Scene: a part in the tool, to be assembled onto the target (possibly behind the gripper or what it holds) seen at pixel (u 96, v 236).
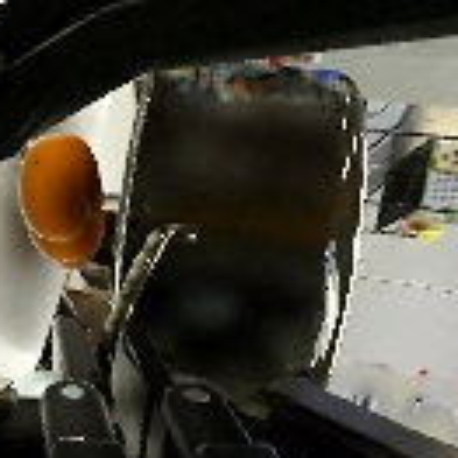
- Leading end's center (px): [146, 237]
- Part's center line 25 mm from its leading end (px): [217, 245]
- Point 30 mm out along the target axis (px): [179, 249]
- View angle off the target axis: 79 deg
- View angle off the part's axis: 83 deg
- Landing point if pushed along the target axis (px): [99, 230]

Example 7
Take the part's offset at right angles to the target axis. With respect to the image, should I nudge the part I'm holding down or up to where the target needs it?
down

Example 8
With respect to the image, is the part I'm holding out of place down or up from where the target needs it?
up

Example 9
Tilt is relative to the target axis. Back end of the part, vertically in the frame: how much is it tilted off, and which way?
3°, up

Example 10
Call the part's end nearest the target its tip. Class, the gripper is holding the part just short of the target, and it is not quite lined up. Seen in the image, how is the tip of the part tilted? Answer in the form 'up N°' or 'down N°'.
down 3°

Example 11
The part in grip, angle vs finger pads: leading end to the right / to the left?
Left

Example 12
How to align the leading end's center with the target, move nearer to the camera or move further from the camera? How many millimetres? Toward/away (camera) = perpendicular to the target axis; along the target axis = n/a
Unclear from this view: probably between 21.0 mm nearer and 7.0 mm further. A closer look or another angle would help.
